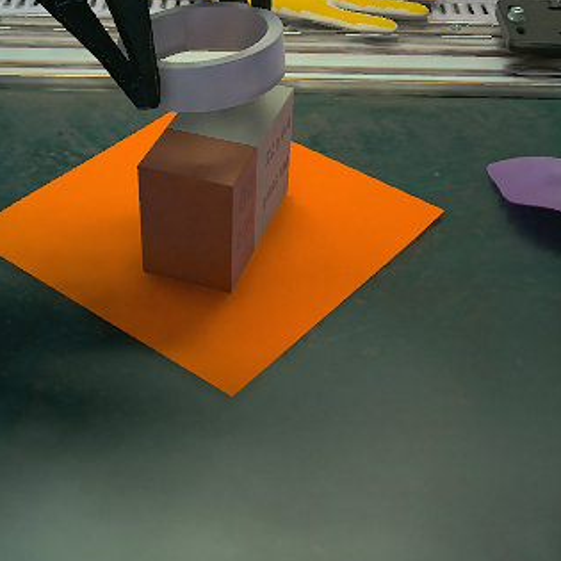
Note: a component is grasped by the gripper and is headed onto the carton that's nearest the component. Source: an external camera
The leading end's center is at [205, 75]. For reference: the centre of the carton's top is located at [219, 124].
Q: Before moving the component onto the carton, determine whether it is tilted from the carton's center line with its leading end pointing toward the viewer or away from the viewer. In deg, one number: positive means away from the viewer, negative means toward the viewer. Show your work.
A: If it were straight, the component would be seen about 61° from end-on
It's seen about 66° from end-on
Its rear end leans 66 - 61 = 5° away from the viewer, so its leading end points toward the viewer
=> -5
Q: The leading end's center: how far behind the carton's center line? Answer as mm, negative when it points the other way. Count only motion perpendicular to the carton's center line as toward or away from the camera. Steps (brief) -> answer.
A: Leading end at [205, 75], carton at [219, 124]
Gap along the axis ≈ 21.5 mm
Pushed straight on, it lands at [205, 110]
Its miss has a component of 13.6 px away from the viewer
Scale that way ≈ 0.97 px/mm
Offset = 13.6 / 0.97 = 14.0 mm
=> +14.0
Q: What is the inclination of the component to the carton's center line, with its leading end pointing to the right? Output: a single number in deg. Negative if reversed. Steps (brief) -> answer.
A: Leading end at [205, 75]
20 mm back along its center line: [200, 40]
If it were straight, that would be at [204, 41]
The difference has a component of 4.5 px to the left
At about 1.92 px/mm, that's 4.5 / 1.92 = 2.3 mm
Its rear end leans asin(2.3 / 20) = 7° that way, so its leading end points to the right
=> +7
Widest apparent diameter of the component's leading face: 163 px
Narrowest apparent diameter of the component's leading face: 68 px
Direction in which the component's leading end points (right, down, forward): [0.09, 0.80, 0.59]
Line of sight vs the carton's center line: 58°
